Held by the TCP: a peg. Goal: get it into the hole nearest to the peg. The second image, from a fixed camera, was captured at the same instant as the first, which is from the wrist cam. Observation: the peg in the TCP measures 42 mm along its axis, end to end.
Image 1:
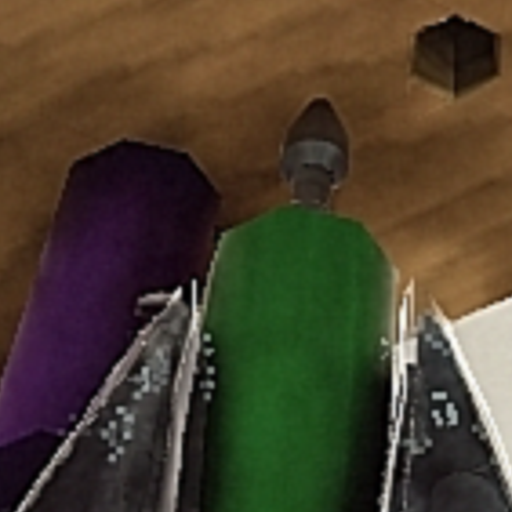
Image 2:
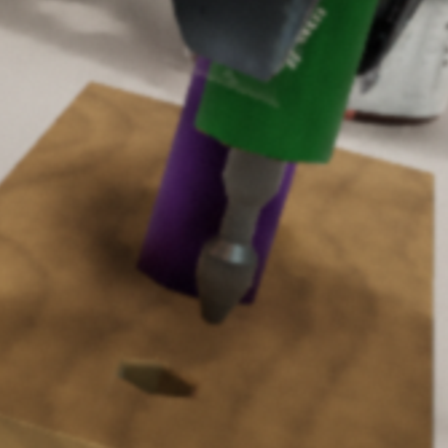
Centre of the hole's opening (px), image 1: (455, 57)
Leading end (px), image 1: (320, 106)
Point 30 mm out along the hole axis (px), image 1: (457, 395)
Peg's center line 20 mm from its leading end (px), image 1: (296, 325)
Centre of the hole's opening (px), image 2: (158, 377)
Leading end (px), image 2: (210, 322)
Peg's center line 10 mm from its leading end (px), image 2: (243, 210)
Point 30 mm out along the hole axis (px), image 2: (258, 13)
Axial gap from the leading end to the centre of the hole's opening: 2.5 mm
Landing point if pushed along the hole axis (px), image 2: (203, 350)
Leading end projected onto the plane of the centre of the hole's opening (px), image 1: (322, 83)

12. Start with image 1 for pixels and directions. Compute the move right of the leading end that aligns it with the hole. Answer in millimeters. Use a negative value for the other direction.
9.2

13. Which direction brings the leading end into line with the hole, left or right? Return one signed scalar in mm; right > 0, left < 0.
9.2

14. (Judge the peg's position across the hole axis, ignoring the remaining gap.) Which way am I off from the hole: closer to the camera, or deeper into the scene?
Deeper into the scene.

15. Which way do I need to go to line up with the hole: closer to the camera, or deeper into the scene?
Closer to the camera.
